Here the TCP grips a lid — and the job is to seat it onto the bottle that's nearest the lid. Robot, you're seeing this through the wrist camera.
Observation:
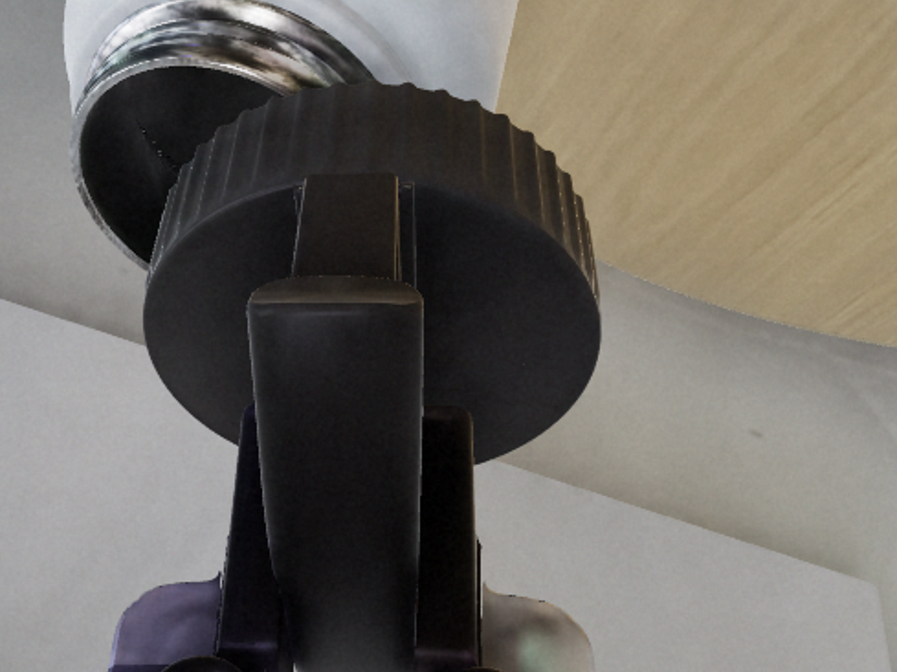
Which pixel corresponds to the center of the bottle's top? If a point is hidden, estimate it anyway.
(217, 198)
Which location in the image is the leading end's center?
(371, 258)
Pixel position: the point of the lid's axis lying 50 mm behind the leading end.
(357, 528)
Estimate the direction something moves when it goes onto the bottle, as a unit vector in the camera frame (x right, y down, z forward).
[0.26, -0.71, 0.65]
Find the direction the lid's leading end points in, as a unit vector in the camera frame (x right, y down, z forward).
[0.09, -0.74, 0.67]
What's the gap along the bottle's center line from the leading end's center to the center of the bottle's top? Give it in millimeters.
13 mm
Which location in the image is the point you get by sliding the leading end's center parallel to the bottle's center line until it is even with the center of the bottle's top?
(386, 208)
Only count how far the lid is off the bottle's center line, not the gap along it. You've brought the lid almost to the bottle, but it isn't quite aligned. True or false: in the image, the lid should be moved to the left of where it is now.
True
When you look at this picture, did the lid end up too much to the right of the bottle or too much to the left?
right
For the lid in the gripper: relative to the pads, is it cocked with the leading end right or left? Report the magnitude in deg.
0°
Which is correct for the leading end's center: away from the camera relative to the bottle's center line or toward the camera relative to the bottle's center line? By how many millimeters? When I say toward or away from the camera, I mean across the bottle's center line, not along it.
Toward, 13 mm
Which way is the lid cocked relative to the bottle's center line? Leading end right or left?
Left
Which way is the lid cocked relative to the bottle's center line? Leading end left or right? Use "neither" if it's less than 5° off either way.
Left
